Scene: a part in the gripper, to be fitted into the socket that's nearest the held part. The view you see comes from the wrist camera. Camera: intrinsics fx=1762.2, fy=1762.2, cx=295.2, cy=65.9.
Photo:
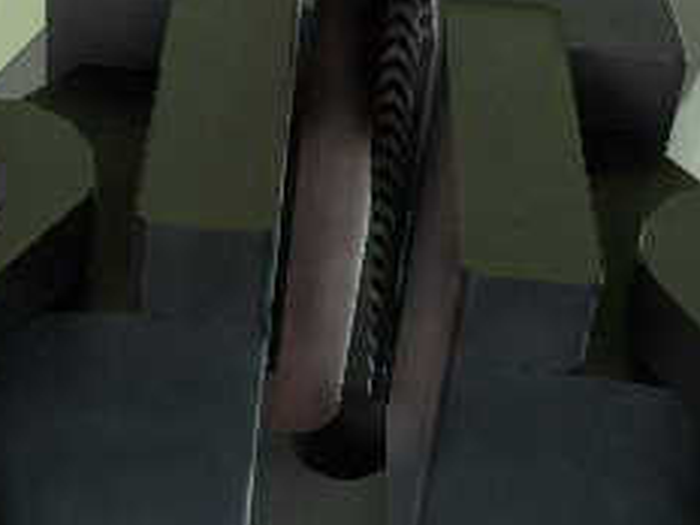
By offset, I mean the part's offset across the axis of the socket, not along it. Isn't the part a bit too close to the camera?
No

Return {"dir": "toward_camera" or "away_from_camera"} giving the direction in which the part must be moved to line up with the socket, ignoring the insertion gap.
{"dir": "toward_camera"}

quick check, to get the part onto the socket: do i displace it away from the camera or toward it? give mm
toward the camera, 0.9 mm

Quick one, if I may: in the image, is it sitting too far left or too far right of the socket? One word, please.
left

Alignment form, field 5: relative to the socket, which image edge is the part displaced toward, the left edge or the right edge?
Left edge

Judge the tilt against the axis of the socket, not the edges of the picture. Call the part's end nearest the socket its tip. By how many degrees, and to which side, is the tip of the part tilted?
6° to the left

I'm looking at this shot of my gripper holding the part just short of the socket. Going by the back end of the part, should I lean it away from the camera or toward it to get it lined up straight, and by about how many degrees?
Toward the camera, 8°

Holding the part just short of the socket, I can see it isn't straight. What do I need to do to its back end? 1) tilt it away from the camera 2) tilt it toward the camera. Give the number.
2
